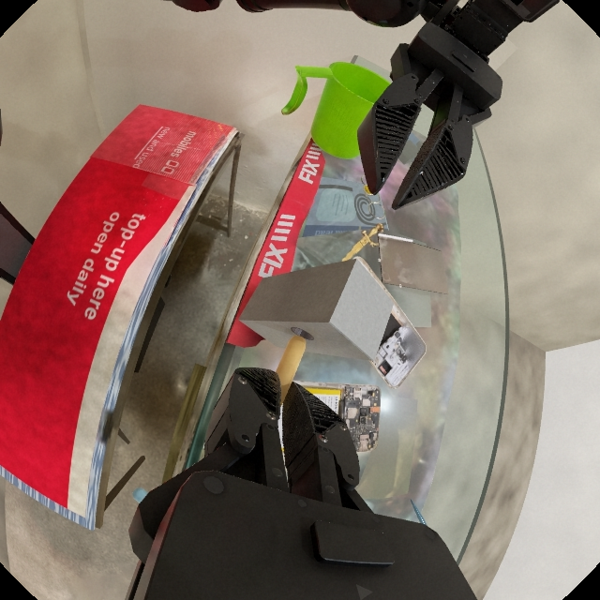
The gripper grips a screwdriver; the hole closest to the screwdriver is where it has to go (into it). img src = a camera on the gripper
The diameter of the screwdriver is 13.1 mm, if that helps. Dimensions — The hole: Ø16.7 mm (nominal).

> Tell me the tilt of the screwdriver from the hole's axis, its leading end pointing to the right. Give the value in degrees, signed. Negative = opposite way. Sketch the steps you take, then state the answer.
Leading end at (299, 339)
30 mm back along its center line: (284, 374)
If it were straight, that would be at (281, 375)
The difference has a component of 2.4 px to the right
At about 1.44 px/mm, that's 2.4 / 1.44 = 1.7 mm
Its back end leans asin(1.7 / 30) = 3° that way, so its leading end points to the left
Final answer: -3
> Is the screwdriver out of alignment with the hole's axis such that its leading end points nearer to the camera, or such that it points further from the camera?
Further
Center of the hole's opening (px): (302, 333)
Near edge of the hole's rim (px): (303, 330)
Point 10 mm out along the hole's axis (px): (296, 345)
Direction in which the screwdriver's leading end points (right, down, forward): [0.34, -0.75, 0.57]
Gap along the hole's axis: 3.8 mm
